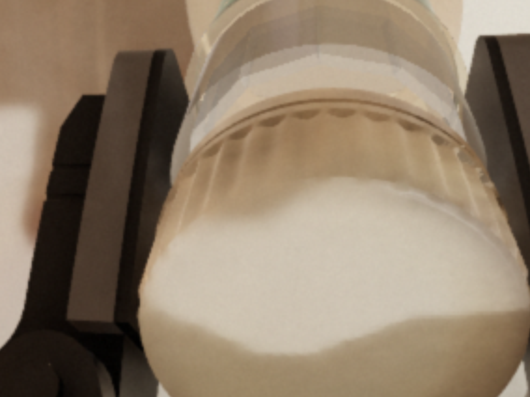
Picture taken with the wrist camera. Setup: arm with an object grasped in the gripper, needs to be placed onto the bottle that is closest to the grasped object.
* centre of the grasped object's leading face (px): (333, 244)
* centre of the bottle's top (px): (330, 188)
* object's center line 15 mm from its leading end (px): (336, 324)
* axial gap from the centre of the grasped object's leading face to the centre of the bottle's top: 3.5 mm
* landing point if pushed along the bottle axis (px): (332, 226)
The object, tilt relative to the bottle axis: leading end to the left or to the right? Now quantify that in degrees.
0 deg
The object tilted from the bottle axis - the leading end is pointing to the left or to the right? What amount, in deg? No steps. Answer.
0 deg
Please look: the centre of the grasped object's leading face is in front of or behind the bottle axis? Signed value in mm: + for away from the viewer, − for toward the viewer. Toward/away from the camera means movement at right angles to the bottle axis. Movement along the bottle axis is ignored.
5.9
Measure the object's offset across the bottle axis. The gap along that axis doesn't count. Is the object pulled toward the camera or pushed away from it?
pushed
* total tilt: 5 deg
